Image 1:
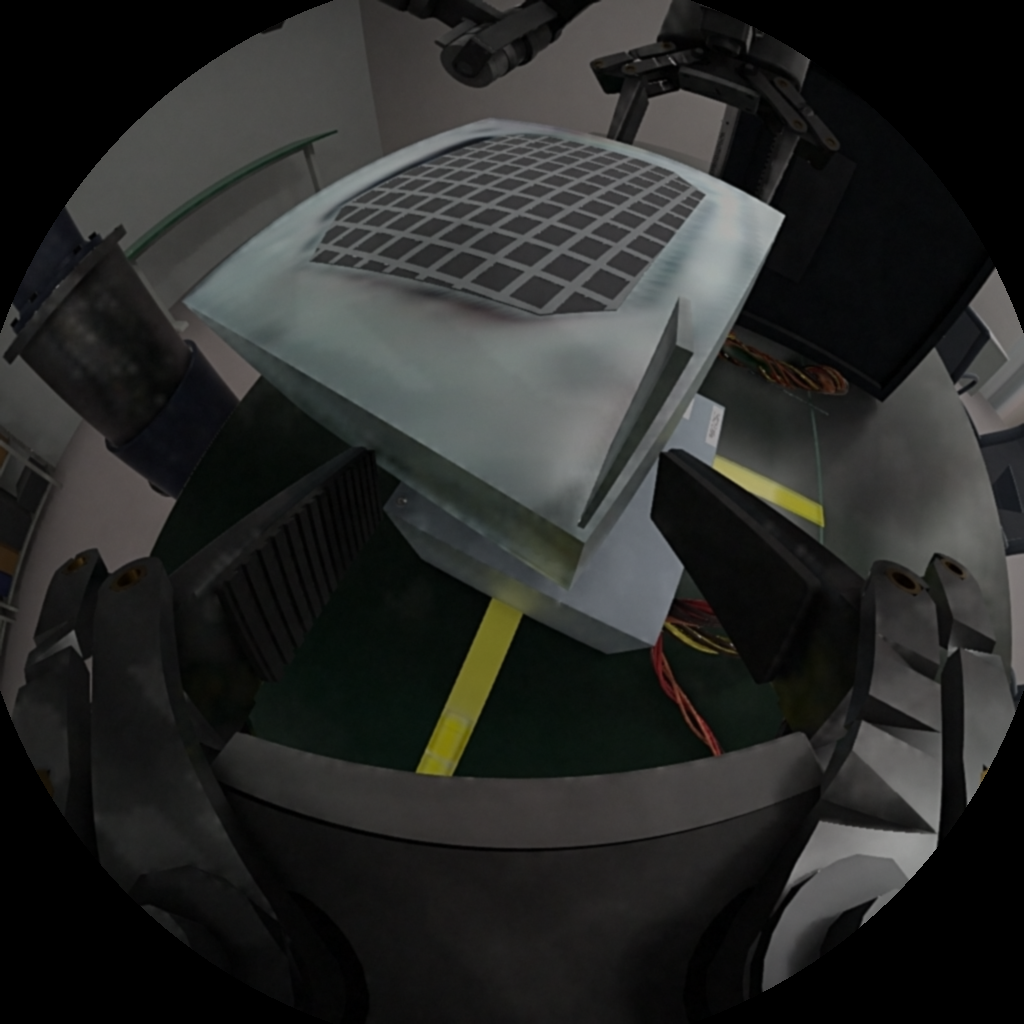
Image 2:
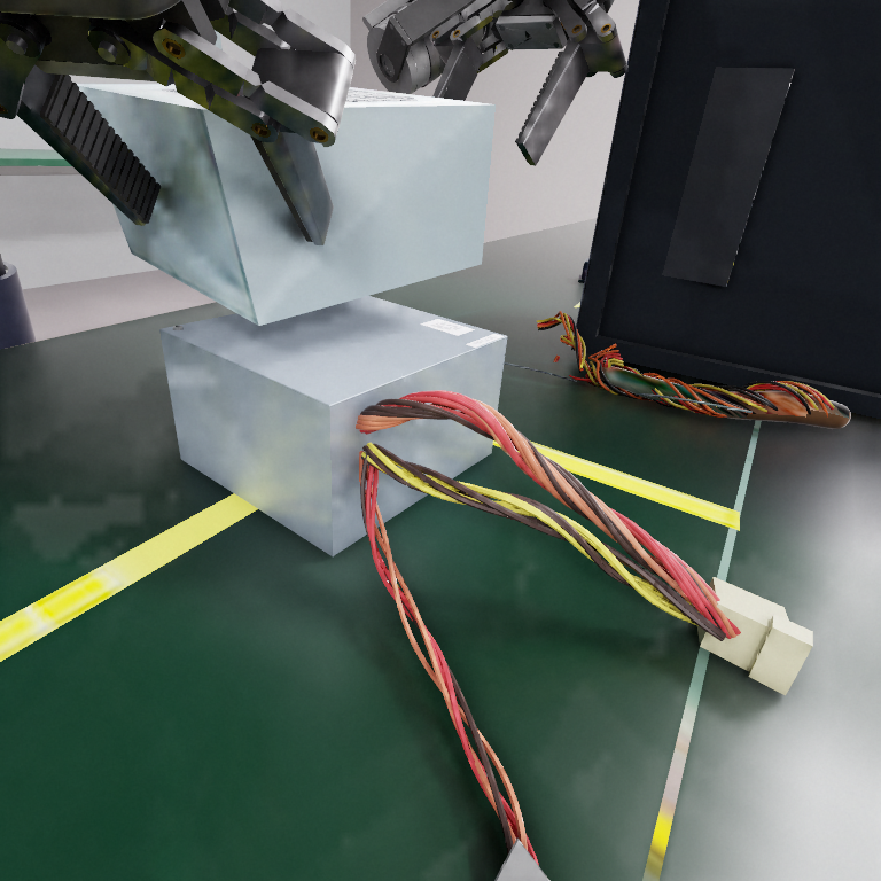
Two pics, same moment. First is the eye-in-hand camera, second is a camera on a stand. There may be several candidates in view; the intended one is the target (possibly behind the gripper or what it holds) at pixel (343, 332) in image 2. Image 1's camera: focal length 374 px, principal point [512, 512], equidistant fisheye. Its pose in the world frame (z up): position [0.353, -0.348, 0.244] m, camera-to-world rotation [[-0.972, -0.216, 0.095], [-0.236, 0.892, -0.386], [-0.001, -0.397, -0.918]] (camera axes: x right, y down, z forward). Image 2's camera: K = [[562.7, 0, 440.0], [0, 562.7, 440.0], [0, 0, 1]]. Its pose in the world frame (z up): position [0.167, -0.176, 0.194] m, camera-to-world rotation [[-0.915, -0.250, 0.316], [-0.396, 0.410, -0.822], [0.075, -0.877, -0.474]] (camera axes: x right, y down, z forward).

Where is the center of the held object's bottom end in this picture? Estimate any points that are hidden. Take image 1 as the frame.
[522, 360]
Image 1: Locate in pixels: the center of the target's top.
[580, 446]
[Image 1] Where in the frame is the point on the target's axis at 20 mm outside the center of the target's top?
[587, 422]
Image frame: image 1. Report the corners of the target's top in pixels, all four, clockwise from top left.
[523, 322], [726, 407], [655, 647], [381, 508]
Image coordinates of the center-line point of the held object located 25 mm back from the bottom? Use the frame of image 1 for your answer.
[523, 321]
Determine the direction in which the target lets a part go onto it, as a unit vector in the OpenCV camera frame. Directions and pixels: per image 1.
[0.00, 0.40, 0.92]
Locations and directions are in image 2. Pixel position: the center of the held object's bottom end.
[308, 258]
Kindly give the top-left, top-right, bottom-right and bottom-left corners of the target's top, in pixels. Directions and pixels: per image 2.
[158, 328], [350, 289], [508, 335], [329, 405]
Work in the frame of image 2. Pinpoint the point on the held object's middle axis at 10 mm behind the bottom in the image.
[307, 241]
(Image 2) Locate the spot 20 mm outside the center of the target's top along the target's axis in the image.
[342, 299]
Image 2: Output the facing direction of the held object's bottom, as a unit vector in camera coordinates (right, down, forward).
[-0.05, 0.82, 0.57]
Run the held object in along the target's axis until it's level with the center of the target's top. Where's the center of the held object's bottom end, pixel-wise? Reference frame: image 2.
[310, 315]
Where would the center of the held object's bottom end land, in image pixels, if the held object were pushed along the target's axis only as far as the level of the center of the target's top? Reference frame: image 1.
[521, 408]
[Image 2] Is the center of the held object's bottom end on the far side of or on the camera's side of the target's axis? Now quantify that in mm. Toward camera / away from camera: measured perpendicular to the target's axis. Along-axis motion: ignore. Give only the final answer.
33.2 mm to the far side
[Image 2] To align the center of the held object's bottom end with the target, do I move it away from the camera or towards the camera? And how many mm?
33.2 mm towards
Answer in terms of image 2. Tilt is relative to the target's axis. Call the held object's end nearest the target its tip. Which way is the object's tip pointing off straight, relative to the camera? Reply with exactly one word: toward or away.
away
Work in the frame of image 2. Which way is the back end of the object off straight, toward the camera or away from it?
Toward the camera, by 6°.
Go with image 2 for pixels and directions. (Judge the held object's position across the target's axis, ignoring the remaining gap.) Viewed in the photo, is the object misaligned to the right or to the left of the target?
Left
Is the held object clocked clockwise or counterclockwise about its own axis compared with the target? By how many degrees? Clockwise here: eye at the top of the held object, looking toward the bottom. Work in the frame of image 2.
6° clockwise
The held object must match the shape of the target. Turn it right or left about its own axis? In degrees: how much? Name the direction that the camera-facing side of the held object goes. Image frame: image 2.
6° right
